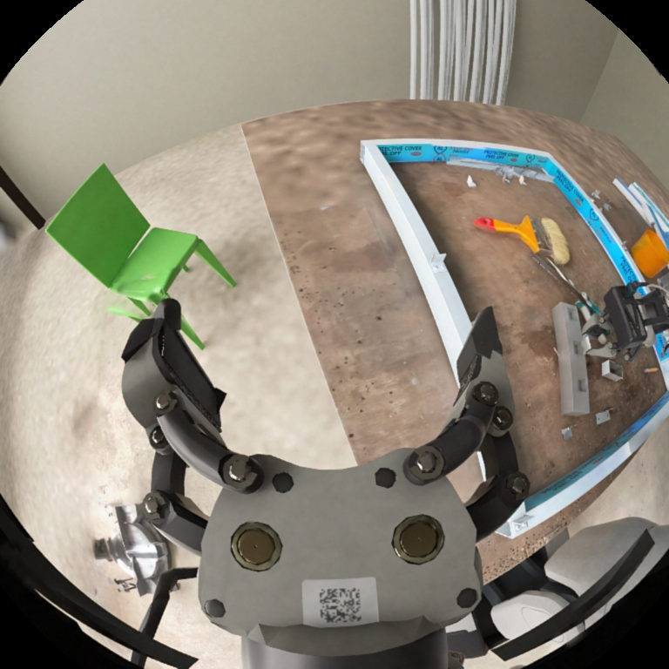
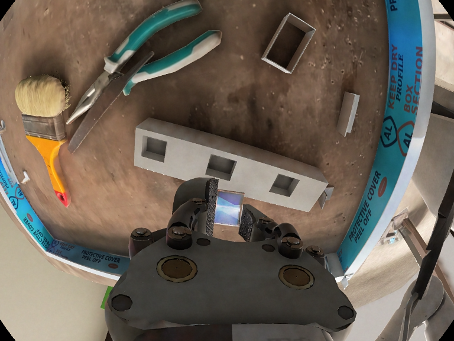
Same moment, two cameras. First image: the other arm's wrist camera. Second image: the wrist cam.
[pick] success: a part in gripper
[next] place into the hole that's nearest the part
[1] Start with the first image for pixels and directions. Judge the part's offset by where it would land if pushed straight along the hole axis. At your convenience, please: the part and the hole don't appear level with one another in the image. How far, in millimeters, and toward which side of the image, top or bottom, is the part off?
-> Toward the bottom, 6.4 mm
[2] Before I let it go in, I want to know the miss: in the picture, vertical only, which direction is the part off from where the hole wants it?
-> Down
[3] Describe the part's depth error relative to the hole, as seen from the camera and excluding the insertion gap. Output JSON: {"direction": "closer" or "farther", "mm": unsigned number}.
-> {"direction": "closer", "mm": 14.0}
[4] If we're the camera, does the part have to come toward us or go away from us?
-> away from us
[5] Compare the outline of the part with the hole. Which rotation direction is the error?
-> Counterclockwise
